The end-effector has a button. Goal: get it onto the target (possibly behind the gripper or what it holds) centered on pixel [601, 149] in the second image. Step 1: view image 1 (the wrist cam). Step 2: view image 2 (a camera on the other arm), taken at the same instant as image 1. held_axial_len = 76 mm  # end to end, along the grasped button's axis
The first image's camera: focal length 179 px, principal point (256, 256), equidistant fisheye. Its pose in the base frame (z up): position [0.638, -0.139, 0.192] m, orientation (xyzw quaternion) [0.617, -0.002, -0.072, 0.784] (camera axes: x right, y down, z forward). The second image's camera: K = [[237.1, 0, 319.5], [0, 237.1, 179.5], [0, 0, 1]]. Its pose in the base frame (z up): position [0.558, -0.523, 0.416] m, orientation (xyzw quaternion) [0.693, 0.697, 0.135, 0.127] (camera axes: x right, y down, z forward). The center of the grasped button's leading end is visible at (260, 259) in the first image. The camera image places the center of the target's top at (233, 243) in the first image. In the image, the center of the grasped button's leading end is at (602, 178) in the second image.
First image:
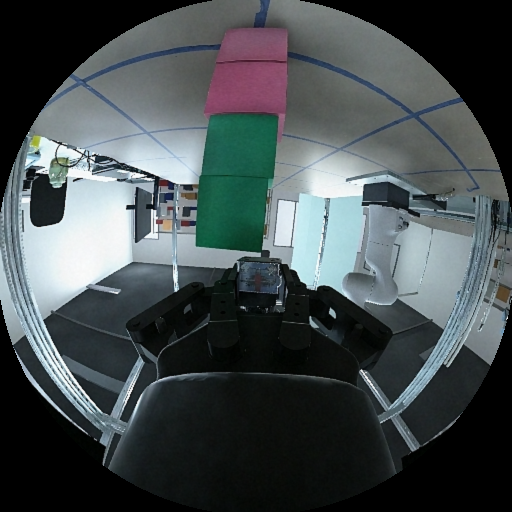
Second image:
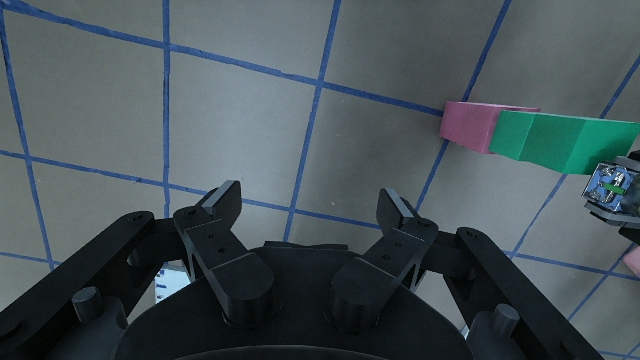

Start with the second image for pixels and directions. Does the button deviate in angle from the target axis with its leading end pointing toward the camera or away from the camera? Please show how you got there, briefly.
If it were straight, the button would be seen about 54° from end-on
It's seen about 61° from end-on
Its back end leans 61 - 54 = 7° away from the camera, so its leading end points toward the camera
So: Toward
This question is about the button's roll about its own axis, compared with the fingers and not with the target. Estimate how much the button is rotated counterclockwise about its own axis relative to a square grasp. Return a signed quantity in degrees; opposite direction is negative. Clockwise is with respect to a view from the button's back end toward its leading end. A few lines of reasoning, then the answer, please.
Across its leading end, its midline runs from (592, 196) to (612, 159)
Square in the fingers, that would run from (590, 196) to (614, 159)
So it's rolled about 7° counterclockwise
So: 7
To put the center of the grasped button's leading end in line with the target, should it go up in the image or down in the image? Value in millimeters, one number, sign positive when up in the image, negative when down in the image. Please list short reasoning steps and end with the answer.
Leading end at (602, 178), target at (601, 149)
Gap along the axis ≈ 10.6 mm
Pushed straight on, it lands at (589, 174)
Its miss has a component of 29.2 px down in the image
Scale that way ≈ 1.3 px/mm
Offset = 29.2 / 1.3 = 22.5 mm
So: 22.5
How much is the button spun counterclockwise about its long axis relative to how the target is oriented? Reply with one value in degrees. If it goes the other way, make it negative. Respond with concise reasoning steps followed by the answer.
Across its leading end, its midline runs from (592, 196) to (612, 159)
Matched to the target, that would run from (591, 196) to (614, 159)
So it's rolled about 6° counterclockwise
So: 6
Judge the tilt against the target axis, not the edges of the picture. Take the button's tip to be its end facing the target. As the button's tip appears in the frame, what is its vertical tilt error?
Tip tilted up
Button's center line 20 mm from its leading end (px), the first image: (259, 282)
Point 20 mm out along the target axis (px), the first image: (232, 267)
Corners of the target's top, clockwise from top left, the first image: (194, 246), (214, 237), (263, 241), (261, 253)
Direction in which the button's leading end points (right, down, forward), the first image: [0.04, -0.99, -0.12]
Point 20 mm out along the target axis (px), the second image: (630, 155)
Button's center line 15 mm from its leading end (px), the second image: (624, 186)
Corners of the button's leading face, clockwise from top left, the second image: (598, 160), (626, 158), (605, 195), (579, 198)
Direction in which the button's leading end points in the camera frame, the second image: [-0.12, -0.42, 0.90]
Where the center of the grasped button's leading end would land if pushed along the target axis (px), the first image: (261, 246)
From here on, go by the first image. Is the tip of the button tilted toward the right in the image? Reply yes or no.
no
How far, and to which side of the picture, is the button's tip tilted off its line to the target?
3° to the left
